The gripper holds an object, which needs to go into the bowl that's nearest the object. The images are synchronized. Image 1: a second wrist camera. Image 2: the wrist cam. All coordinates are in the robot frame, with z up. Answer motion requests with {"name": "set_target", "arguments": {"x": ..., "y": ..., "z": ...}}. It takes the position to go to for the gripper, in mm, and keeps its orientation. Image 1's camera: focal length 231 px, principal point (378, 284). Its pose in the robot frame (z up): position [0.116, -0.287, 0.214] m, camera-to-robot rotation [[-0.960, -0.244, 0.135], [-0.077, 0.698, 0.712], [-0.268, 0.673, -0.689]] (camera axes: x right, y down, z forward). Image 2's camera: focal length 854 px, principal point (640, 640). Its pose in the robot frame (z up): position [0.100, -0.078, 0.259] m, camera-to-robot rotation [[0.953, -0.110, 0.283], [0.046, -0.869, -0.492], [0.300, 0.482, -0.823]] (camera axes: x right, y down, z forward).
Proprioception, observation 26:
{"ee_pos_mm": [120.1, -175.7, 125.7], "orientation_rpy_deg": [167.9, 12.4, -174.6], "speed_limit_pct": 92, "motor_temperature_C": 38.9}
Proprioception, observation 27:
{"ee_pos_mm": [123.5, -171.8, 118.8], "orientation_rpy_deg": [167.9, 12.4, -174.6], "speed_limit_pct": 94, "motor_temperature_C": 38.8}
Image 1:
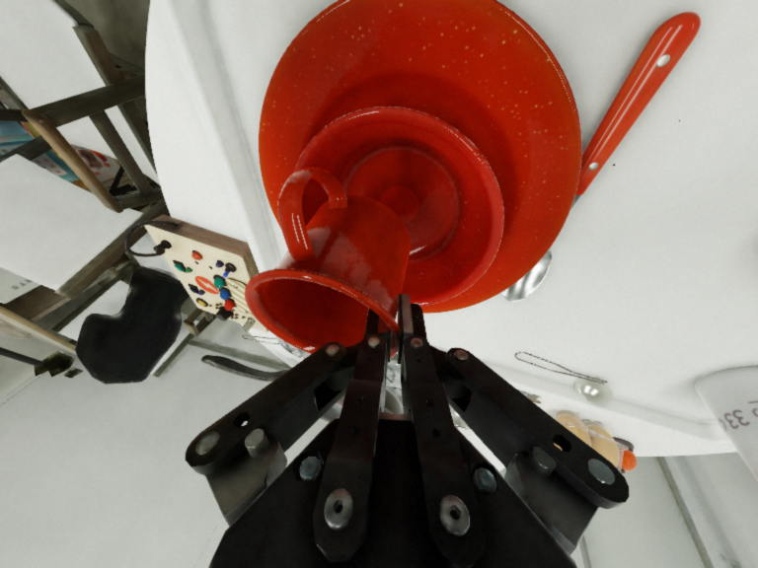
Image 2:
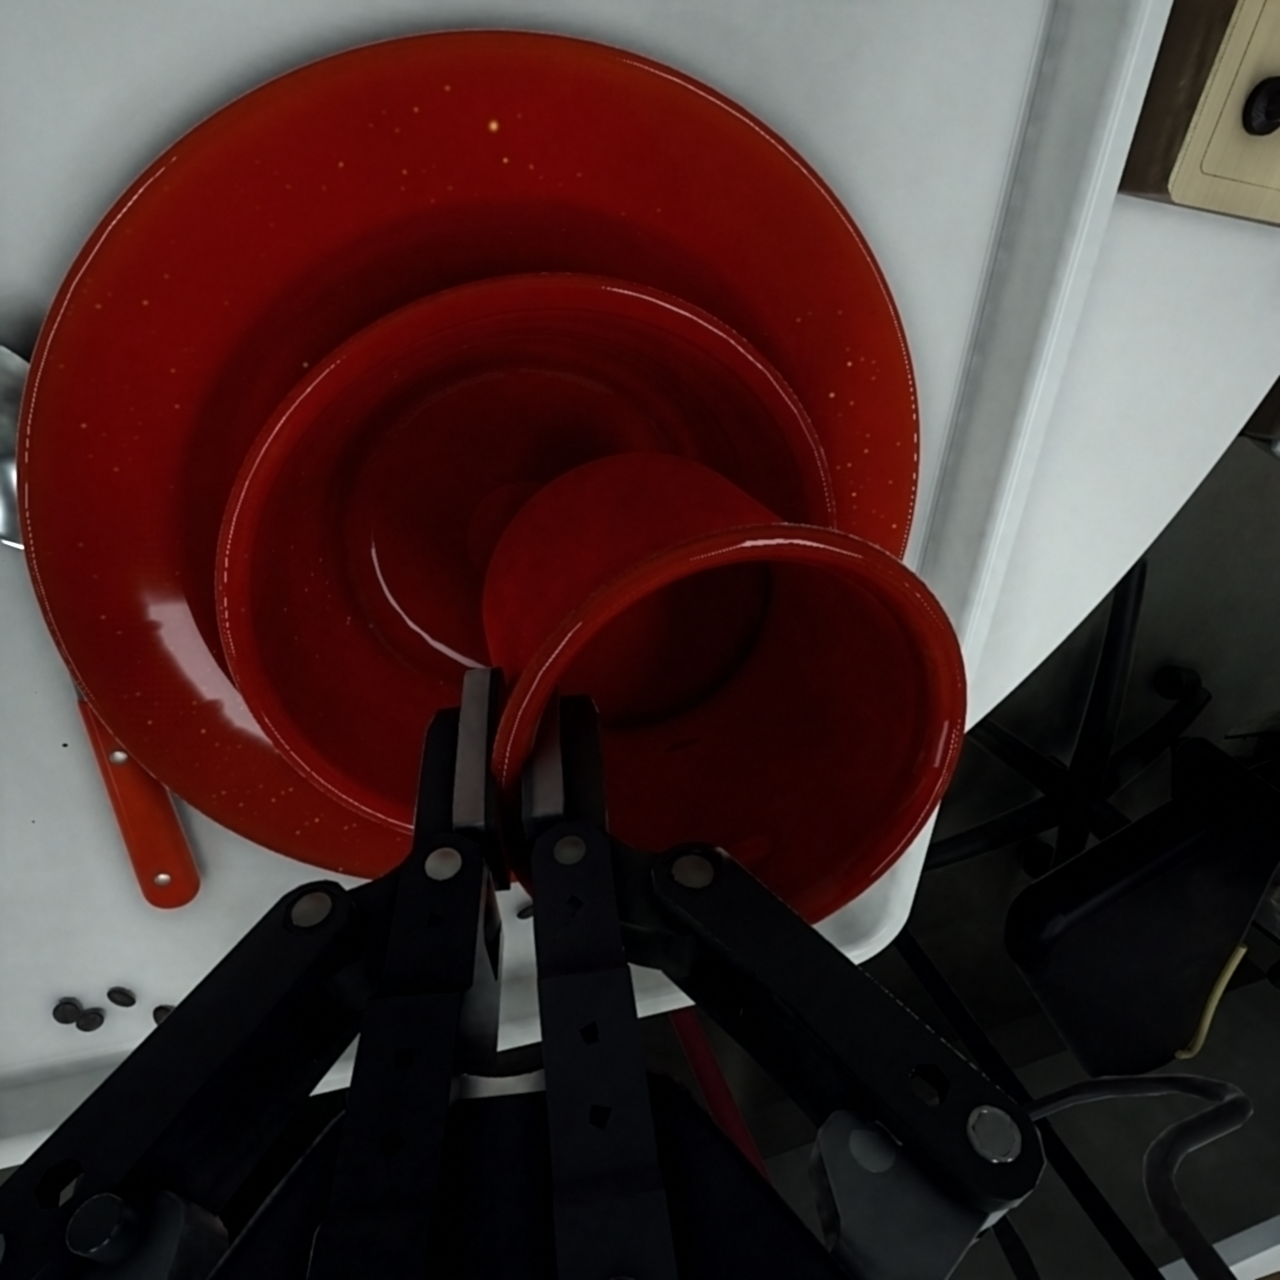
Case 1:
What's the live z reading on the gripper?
118.8 mm
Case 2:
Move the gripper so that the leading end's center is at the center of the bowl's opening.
{"name": "set_target", "arguments": {"x": 105.2, "y": -175.5, "z": 112.9}}
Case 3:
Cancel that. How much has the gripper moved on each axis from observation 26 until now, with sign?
[3.4, 3.9, -6.9]
